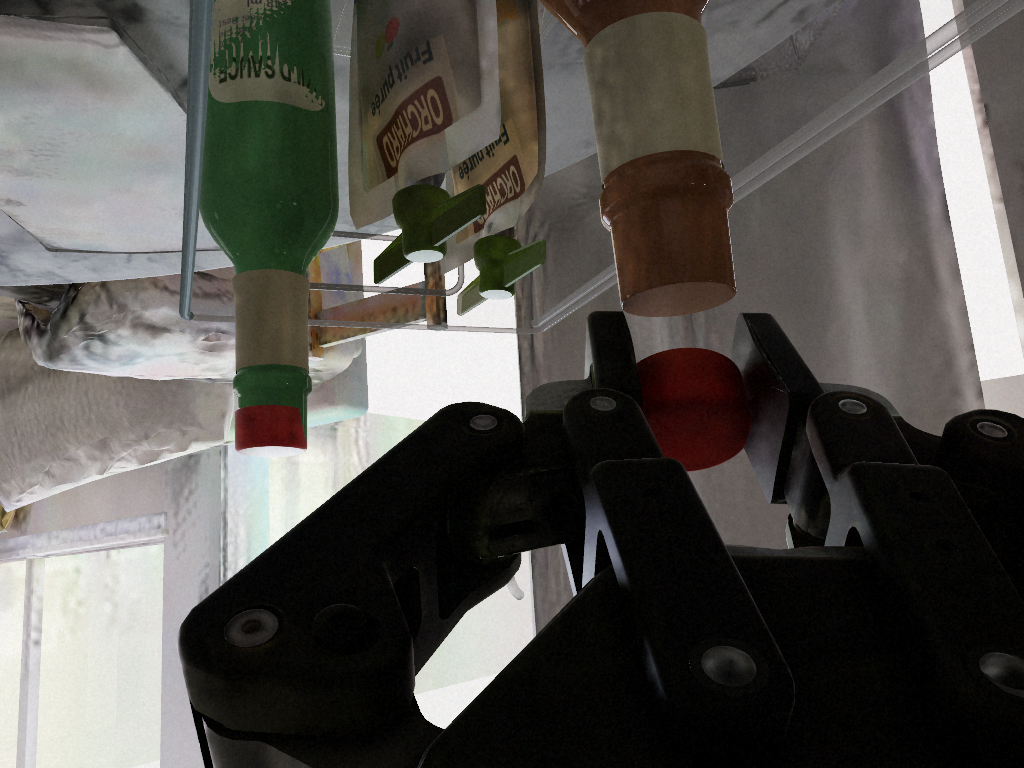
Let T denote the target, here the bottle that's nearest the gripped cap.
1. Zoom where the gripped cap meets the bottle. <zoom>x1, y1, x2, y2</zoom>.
<zoom>530, 260, 790, 520</zoom>
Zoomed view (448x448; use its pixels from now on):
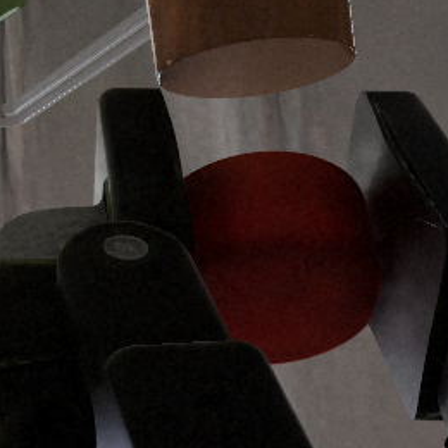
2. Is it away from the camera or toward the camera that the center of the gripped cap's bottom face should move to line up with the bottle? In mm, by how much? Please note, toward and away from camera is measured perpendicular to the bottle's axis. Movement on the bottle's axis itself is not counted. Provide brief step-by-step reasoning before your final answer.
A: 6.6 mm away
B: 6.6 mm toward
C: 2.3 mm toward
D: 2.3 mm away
Leading end at [257, 220], bottle at [255, 70]
Gap along the axis ≈ 16.1 mm
Pushed straight on, it lands at [242, 87]
Its miss has a component of 15.9 px away from the camera
Scale that way ≈ 2.41 px/mm
Offset = 15.9 / 2.41 = 6.6 mm
Final answer: B
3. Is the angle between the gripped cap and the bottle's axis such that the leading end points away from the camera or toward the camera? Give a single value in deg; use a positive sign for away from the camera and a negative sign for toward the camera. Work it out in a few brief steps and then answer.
If it were straight, the gripped cap would be seen about 79° from end-on
It's seen about 53° from end-on
Its rear end leans 79 - 53 = 26° toward the camera, so its leading end points away from the camera
Final answer: 26
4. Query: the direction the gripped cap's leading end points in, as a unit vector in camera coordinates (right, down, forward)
[0.03, -0.79, 0.62]
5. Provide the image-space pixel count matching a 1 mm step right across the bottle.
9.0
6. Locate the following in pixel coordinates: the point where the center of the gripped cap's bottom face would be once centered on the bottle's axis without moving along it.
[271, 208]
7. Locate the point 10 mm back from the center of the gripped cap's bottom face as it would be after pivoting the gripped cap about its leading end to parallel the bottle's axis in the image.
[267, 306]
